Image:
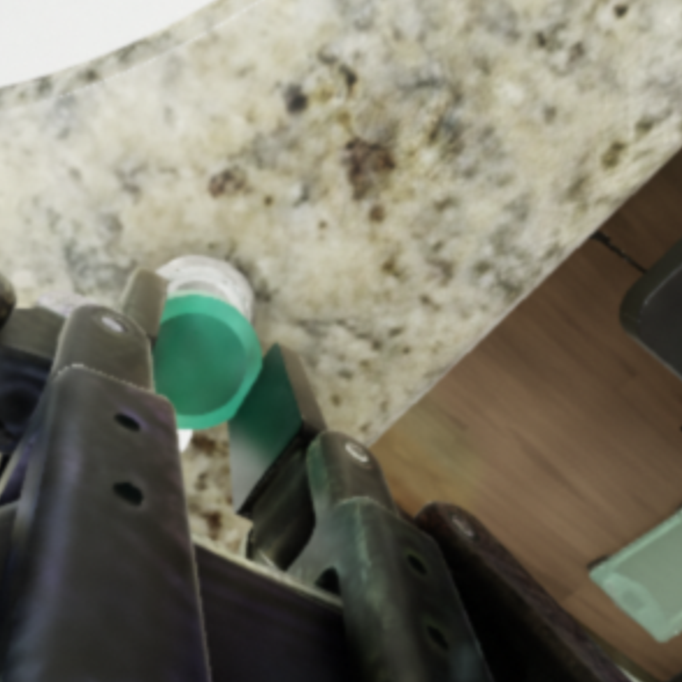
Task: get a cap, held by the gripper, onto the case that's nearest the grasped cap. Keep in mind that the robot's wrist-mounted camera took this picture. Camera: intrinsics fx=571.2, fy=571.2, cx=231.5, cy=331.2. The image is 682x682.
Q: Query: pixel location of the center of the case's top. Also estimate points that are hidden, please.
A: [196, 322]
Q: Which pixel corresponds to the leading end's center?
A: [191, 354]
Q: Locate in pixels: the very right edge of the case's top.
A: [248, 330]
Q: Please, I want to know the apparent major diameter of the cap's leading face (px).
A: 132 px
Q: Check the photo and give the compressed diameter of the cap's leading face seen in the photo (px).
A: 126 px
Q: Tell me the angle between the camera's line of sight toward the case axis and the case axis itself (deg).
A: 20°
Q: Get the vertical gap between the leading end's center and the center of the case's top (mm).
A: 15 mm
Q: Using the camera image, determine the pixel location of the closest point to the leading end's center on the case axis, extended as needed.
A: [193, 345]
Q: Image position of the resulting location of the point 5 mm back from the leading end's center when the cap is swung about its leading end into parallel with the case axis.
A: [189, 363]
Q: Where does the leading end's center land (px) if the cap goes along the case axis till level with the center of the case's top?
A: [194, 331]
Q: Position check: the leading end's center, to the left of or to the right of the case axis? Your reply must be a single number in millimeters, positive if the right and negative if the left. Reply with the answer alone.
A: 0
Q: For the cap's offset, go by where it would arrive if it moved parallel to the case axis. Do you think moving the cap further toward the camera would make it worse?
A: No
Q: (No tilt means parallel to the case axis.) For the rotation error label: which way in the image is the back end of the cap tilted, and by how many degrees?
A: Right, 5°
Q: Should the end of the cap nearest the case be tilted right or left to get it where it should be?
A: right
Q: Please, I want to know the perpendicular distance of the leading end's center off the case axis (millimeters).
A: 2 mm
